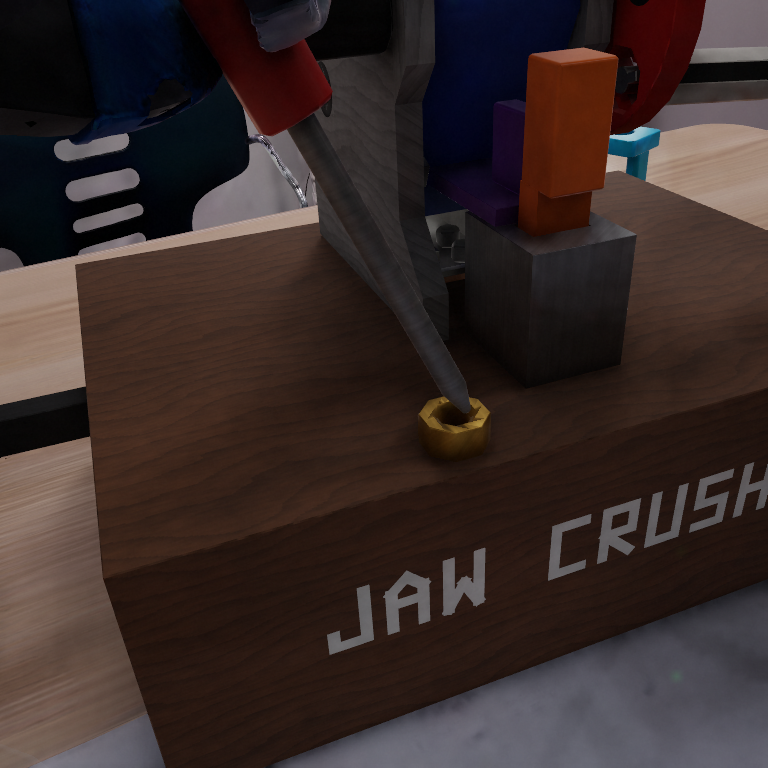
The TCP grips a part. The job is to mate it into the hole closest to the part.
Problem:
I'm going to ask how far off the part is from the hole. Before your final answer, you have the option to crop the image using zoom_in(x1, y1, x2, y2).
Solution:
zoom_in(390, 290, 580, 480)
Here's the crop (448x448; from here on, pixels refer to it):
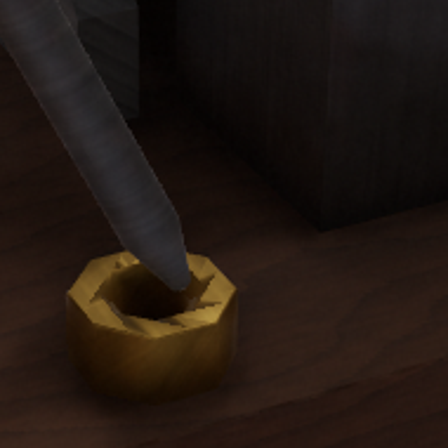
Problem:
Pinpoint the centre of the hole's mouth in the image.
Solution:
x=151, y=289
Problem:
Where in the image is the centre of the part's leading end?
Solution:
x=182, y=285
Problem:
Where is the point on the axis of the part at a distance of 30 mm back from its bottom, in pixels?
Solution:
x=39, y=38
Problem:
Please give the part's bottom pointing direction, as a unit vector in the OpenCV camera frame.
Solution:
[0.48, 0.76, 0.44]
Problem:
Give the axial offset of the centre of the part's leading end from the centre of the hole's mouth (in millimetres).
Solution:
3 mm
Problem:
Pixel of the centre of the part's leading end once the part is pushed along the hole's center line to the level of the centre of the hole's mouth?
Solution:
x=182, y=310
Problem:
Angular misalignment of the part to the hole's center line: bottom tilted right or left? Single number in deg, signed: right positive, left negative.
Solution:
25.6
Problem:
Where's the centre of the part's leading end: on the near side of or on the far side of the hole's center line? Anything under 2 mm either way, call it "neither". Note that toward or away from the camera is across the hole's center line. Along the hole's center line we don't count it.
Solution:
near side
